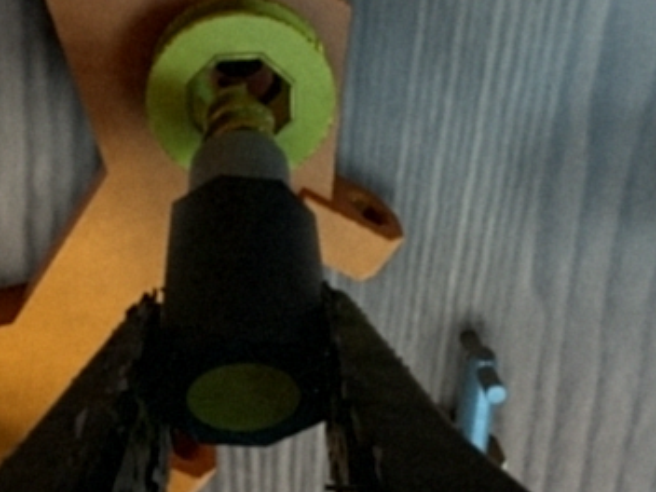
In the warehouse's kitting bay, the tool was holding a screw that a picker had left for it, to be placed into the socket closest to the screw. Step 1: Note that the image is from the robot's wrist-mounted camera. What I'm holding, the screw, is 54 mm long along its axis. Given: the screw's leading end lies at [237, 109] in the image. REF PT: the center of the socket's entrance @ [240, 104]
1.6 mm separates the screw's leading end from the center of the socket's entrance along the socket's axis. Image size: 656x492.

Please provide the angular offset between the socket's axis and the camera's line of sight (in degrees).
27
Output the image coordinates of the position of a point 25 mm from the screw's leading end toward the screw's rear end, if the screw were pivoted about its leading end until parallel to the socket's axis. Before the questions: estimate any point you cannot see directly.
[242, 188]
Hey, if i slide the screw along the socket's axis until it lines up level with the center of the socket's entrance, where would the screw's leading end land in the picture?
[237, 105]
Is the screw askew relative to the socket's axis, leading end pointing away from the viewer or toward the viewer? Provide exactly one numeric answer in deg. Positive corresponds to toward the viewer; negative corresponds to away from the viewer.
11
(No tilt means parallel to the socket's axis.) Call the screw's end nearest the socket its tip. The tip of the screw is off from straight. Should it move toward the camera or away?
away
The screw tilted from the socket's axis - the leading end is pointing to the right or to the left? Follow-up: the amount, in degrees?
1° right
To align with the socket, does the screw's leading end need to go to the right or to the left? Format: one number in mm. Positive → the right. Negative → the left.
0.5
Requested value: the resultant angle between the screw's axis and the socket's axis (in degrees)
11
